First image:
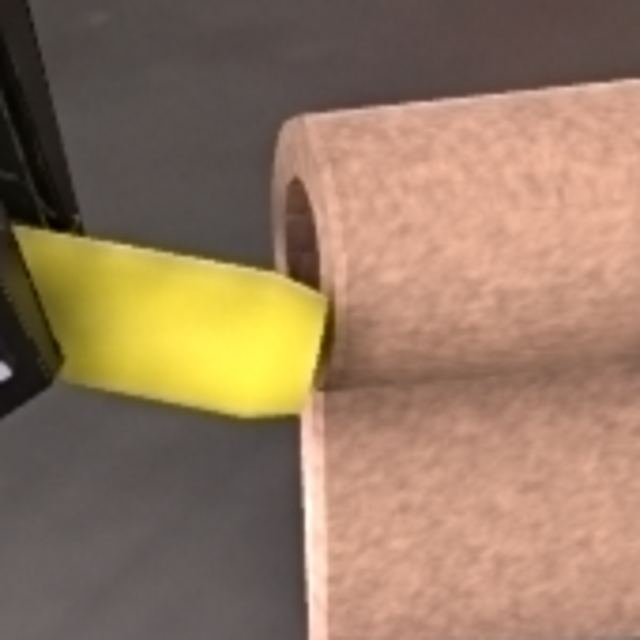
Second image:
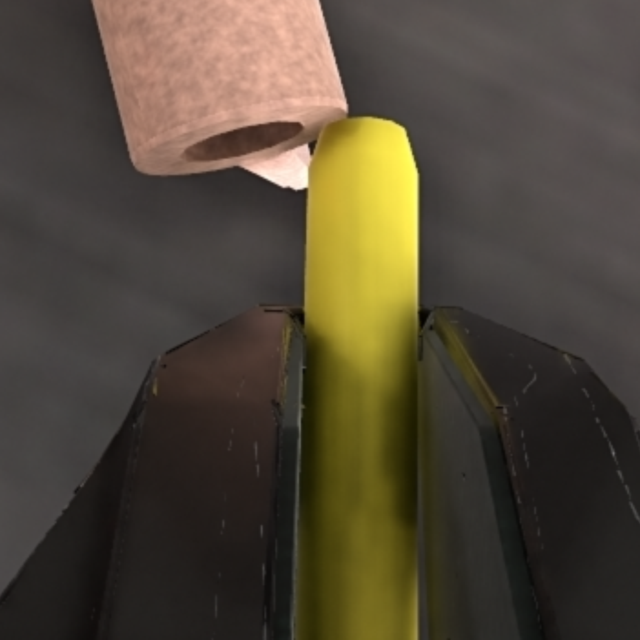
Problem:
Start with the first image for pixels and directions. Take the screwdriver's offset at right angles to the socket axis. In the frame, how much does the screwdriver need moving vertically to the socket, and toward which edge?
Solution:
6 mm, toward the top edge
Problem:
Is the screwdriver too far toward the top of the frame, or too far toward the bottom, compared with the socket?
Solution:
Too far toward the bottom
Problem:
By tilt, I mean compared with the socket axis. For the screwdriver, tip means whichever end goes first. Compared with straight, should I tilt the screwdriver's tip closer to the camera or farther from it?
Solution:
Farther from the camera.
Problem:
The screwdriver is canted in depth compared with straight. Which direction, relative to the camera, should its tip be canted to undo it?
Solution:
Away from the camera
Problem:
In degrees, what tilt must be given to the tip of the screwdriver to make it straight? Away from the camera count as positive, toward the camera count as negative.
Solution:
+9°
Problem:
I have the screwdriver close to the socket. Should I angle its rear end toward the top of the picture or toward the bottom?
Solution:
Bottom
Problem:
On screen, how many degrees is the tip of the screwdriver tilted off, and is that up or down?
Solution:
17°, down
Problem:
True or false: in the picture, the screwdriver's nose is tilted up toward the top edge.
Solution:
False
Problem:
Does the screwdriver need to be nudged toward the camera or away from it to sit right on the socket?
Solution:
Away from it
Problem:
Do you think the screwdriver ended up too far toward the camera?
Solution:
Yes
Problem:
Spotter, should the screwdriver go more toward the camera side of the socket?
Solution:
No
